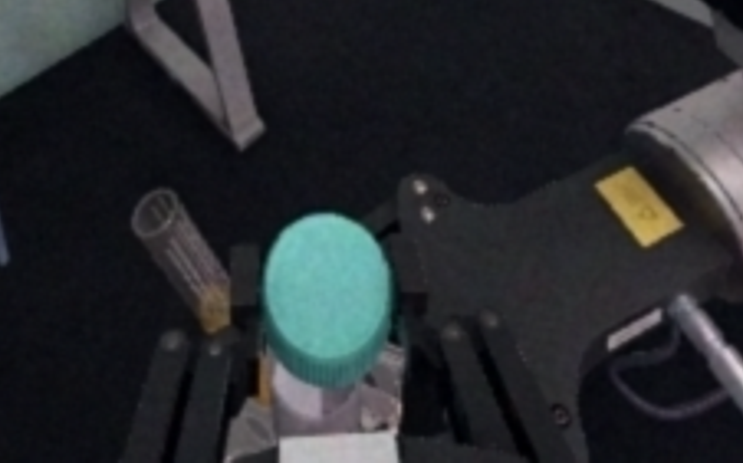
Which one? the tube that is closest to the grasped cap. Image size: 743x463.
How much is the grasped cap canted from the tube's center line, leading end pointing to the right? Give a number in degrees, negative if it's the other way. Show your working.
Leading end at (326,304)
10 mm back along its center line: (326,287)
If it were straight, that would be at (325,283)
The difference has a component of 0.3 px to the right
At about 3.89 px/mm, that's 0.3 / 3.89 = 0.1 mm
Its back end leans asin(0.1 / 10) = 1° that way, so its leading end points to the left
=> -1
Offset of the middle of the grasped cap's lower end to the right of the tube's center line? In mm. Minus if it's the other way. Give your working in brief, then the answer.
Leading end at (326,304), tube at (314,356)
Gap along the axis ≈ 29.2 mm
Pushed straight on, it lands at (326,359)
Its miss has a component of 11.6 px to the right
Scale that way ≈ 3.49 px/mm
Offset = 11.6 / 3.49 = 3.3 mm
=> 3.3
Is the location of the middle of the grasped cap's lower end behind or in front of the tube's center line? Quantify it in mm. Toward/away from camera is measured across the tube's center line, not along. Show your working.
Leading end at (326,304), tube at (314,356)
Gap along the axis ≈ 29.2 mm
Pushed straight on, it lands at (326,359)
Its miss has a component of 2.7 px toward the viewer
Scale that way ≈ 4.29 px/mm
Offset = 2.7 / 4.29 = 0.6 mm
=> 0.6 mm in front
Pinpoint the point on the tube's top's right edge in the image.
(363,357)
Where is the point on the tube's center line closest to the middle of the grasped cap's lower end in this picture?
(313,301)
